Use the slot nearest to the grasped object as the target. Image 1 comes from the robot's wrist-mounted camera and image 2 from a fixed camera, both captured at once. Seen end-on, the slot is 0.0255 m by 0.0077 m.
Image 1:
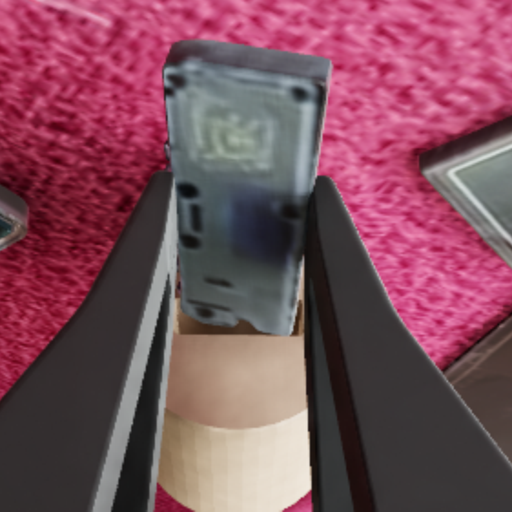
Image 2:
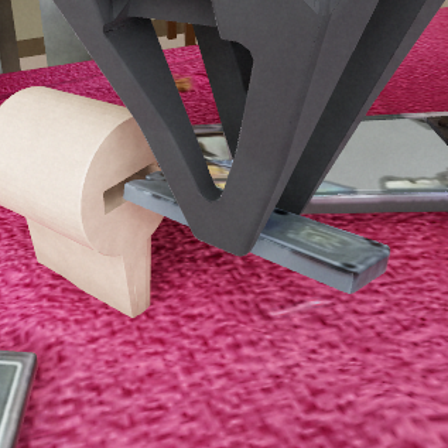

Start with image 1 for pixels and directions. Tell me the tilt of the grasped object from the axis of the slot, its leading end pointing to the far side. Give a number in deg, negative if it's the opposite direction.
-1
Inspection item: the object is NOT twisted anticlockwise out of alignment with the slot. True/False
True
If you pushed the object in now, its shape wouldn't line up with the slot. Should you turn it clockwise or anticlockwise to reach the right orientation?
Turn it anticlockwise.
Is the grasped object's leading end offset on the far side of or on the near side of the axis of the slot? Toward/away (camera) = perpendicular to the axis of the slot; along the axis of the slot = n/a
Near side
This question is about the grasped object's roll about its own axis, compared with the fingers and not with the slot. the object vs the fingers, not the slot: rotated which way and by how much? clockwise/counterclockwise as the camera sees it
clockwise, 11°
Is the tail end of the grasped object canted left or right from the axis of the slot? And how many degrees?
0°
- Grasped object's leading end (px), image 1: [237, 319]
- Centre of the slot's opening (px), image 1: [235, 316]
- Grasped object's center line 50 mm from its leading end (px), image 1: [240, 139]
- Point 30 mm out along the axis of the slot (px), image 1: [235, 225]
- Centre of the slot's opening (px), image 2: [132, 186]
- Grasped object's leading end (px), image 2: [141, 181]
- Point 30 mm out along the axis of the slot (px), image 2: [219, 217]
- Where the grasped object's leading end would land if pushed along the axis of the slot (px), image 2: [131, 178]
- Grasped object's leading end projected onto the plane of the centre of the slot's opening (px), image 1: [237, 330]
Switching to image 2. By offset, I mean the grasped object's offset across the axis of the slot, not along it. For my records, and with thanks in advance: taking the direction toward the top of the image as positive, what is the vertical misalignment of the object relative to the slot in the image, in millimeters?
+2 mm
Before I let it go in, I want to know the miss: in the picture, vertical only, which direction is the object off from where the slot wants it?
Up
